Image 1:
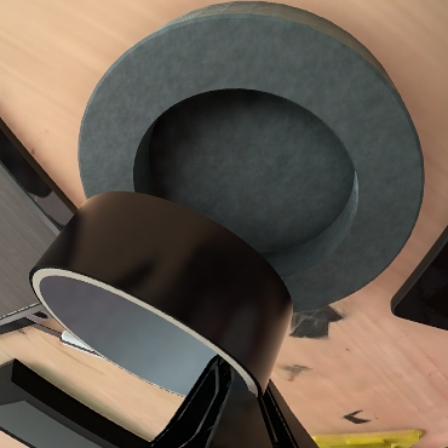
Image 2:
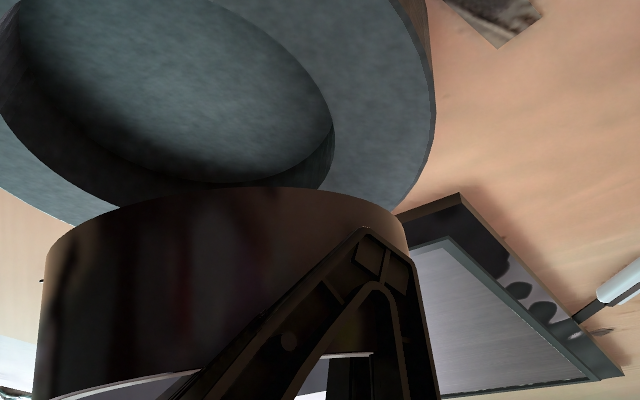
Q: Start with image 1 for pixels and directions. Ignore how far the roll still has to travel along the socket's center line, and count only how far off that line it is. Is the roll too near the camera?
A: No

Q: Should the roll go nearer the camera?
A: Yes

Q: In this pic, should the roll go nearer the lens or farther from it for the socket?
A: Nearer

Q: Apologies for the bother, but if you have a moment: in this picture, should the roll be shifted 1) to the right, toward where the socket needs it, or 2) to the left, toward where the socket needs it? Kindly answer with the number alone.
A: 1

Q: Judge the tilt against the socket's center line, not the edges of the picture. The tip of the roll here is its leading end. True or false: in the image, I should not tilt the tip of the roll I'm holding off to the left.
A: False

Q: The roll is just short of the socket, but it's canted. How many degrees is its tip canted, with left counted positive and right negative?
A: -8°

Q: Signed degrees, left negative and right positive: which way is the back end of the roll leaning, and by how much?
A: -8°

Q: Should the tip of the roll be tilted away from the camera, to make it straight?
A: Yes

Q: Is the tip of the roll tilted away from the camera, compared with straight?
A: No

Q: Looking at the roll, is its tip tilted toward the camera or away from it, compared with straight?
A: toward
